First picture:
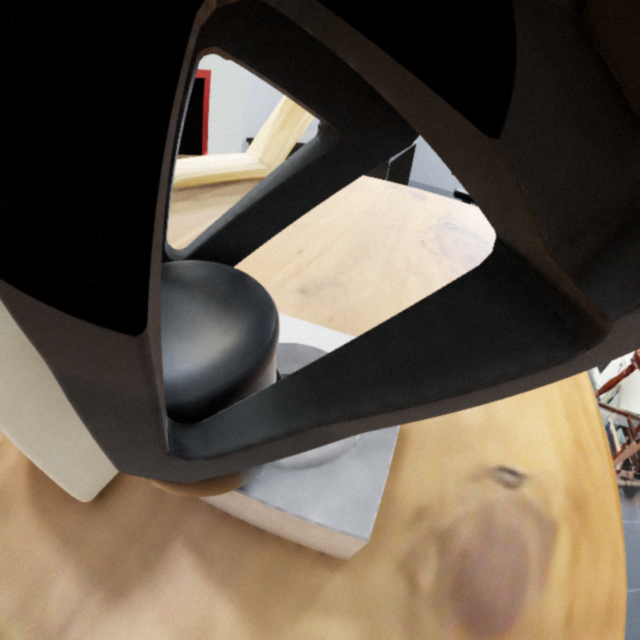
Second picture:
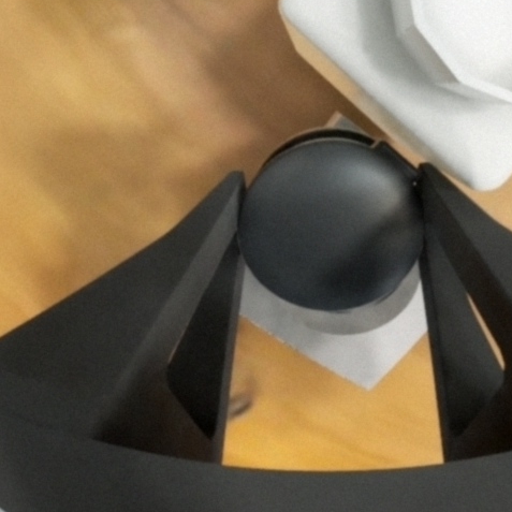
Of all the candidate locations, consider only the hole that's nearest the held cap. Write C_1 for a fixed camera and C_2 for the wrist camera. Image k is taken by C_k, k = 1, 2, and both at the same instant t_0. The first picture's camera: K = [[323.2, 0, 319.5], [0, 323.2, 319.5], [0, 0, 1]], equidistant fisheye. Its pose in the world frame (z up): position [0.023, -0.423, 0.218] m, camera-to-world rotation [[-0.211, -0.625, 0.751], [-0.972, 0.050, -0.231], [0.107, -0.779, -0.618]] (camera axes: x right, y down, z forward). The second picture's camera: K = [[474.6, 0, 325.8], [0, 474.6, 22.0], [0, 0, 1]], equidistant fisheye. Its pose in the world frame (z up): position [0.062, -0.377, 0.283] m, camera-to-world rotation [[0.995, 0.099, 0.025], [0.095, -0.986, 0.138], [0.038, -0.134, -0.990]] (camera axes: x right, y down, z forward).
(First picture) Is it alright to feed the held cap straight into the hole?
Not yet. Move the held cap 24.7 mm right and 7.2 mm away from the camera. Then push it straight in.

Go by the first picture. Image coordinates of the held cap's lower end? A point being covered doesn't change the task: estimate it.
(201, 417)

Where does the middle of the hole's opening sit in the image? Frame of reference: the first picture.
(290, 397)

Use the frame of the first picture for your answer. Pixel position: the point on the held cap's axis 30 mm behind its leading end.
(178, 329)

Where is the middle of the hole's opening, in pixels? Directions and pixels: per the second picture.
(347, 274)

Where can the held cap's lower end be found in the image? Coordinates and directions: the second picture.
(331, 200)

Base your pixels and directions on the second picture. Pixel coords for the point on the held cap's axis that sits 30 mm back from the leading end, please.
(337, 229)

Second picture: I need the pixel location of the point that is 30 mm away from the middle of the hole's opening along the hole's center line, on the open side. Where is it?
(357, 318)

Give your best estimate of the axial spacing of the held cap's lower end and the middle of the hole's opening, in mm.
3.6 mm

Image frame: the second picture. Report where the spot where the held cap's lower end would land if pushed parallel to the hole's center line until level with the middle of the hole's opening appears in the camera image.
(330, 197)

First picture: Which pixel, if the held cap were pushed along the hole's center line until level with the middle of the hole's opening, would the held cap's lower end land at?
(203, 425)

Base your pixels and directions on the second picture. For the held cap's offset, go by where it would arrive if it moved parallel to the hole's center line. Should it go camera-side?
No.

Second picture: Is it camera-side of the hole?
Yes.
